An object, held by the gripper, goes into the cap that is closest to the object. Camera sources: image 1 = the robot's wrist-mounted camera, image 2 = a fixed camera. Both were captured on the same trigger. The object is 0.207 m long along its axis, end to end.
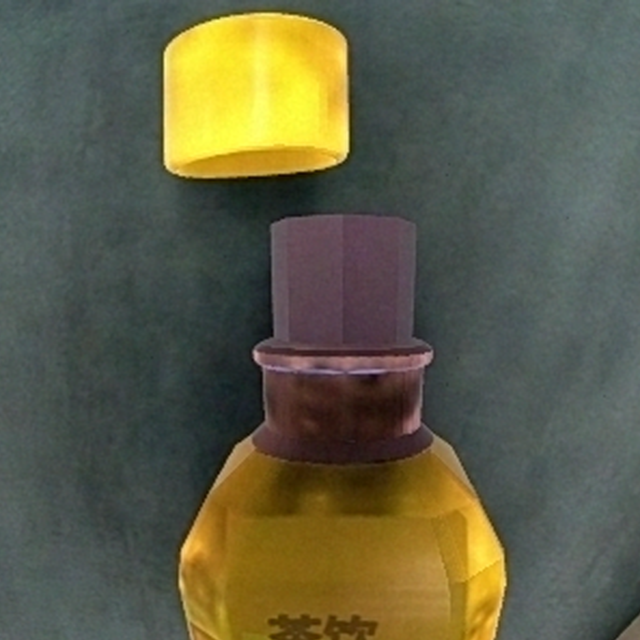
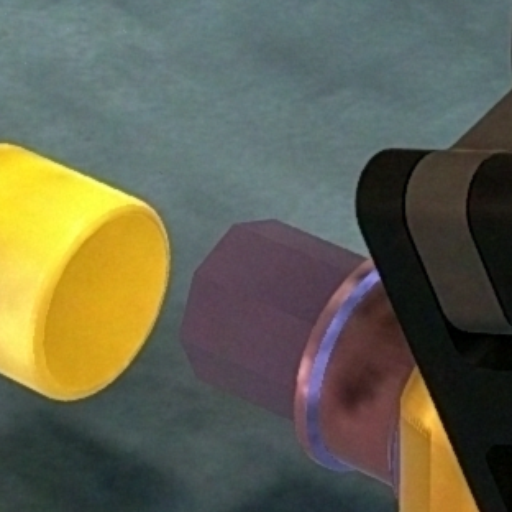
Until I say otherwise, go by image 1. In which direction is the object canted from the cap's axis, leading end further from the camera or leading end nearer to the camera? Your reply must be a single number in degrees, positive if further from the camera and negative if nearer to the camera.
1
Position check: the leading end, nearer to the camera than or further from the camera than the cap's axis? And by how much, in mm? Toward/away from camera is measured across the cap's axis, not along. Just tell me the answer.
Further, 0.6 mm
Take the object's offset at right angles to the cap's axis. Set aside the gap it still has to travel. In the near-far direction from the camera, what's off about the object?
It's too far from the camera.
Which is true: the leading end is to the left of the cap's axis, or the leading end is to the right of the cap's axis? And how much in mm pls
Right, 14.2 mm
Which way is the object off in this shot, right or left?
It's off to the right.
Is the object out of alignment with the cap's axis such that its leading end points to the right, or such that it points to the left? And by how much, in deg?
0°
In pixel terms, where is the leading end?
(343,220)
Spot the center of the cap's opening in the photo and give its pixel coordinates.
(256,164)
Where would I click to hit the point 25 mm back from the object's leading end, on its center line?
(342,352)
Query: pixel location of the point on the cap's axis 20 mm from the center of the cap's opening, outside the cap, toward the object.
(259,270)
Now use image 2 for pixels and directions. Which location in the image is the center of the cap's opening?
(105,303)
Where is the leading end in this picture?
(234,298)
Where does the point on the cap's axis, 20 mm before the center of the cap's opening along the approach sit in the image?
(218,357)
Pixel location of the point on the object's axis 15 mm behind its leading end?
(319,336)
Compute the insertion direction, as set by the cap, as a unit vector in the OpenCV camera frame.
[-0.80, -0.36, 0.48]
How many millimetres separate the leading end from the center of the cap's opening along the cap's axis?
11.3 mm
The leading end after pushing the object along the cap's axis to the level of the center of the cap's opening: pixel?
(171,268)
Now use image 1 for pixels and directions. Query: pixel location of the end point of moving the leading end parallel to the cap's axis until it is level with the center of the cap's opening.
(343,162)
